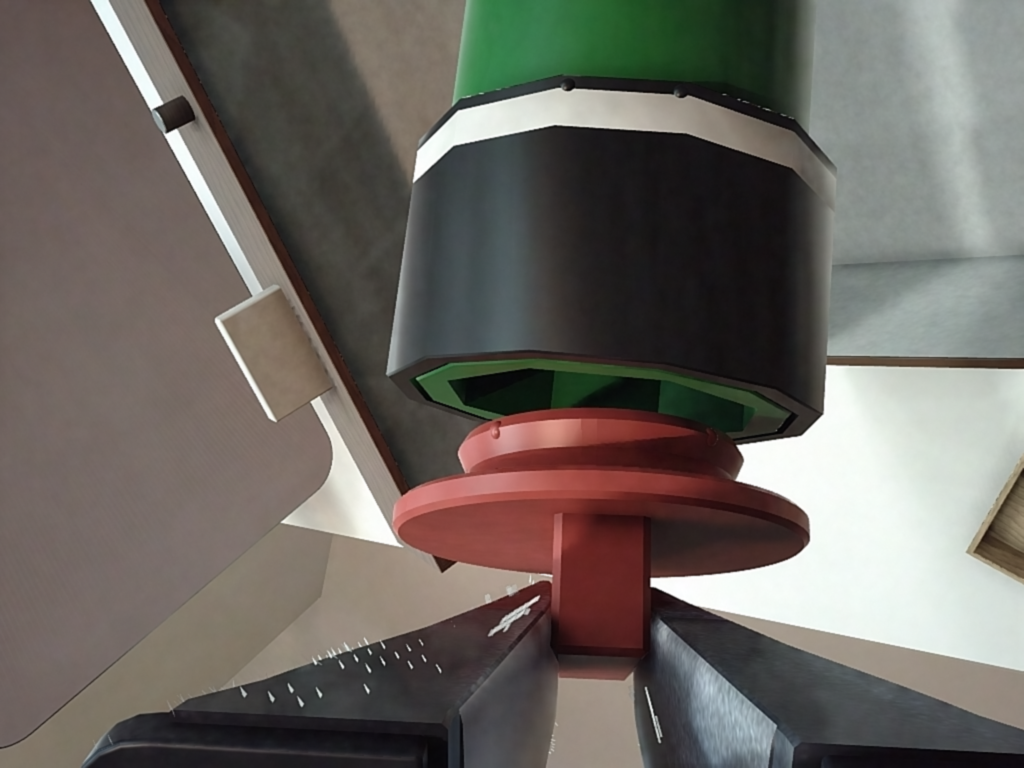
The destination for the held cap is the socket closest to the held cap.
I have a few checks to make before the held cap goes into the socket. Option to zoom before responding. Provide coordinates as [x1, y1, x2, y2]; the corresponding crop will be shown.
[400, 208, 960, 768]
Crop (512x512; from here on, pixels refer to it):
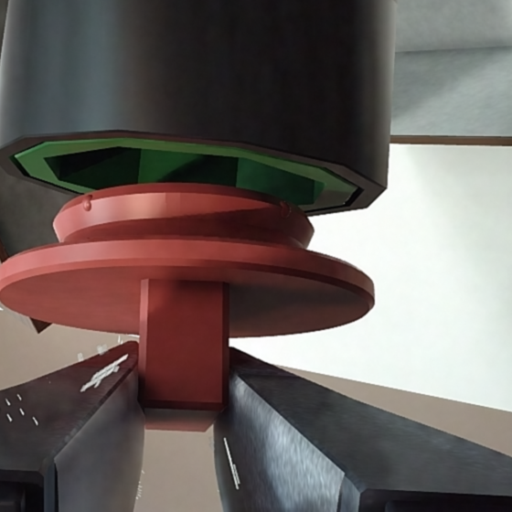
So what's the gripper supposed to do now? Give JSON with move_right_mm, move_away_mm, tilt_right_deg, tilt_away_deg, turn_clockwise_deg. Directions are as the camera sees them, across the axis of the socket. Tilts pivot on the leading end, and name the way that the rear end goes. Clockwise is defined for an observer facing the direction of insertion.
{"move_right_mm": -0.6, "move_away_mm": -2.5, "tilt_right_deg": -4, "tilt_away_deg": 7, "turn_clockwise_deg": 0}
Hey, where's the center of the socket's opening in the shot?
(182, 182)
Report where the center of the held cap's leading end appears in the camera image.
(182, 220)
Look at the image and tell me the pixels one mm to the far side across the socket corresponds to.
1.2
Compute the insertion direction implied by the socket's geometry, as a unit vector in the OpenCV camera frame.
[0.11, -0.97, 0.20]
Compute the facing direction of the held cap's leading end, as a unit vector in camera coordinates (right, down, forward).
[0.05, -0.94, 0.33]
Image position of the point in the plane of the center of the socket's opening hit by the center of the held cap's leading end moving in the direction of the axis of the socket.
(186, 185)
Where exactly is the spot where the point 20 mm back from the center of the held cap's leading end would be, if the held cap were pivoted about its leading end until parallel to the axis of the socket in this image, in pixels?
(170, 347)
